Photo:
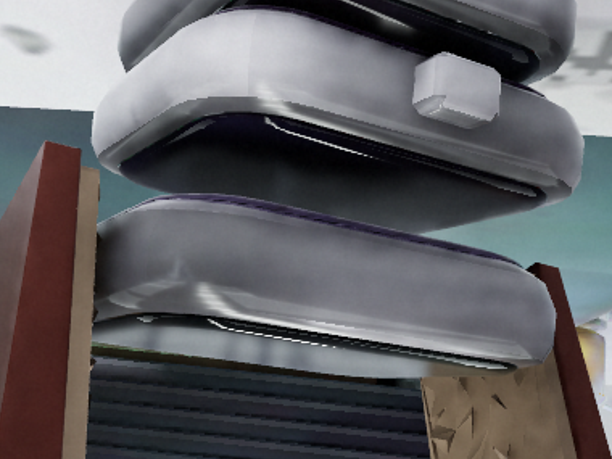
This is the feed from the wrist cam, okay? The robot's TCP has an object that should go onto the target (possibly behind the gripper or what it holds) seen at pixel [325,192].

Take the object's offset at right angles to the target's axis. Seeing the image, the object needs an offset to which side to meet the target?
The right
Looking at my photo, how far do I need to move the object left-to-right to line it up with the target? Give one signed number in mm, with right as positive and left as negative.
+2.9 mm
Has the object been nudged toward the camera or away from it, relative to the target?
Toward it
